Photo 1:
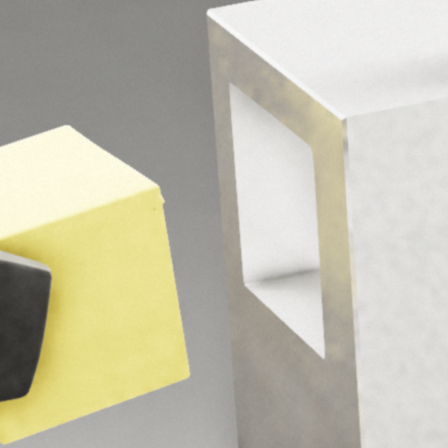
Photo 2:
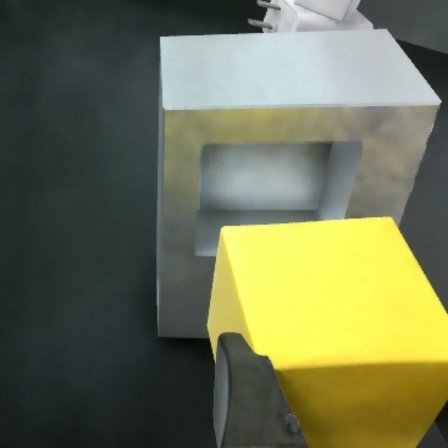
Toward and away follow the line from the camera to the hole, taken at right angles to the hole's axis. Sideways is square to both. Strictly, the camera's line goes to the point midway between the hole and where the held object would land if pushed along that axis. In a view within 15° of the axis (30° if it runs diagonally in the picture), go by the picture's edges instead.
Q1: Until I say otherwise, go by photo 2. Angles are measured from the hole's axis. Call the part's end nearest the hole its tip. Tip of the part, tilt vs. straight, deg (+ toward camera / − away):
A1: 7°
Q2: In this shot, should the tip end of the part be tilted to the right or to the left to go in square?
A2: It should be tilted to the right.
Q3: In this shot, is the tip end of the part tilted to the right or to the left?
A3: It's tilted to the left.
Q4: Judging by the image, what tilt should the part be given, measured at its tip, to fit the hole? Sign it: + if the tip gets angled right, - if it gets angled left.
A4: 4°
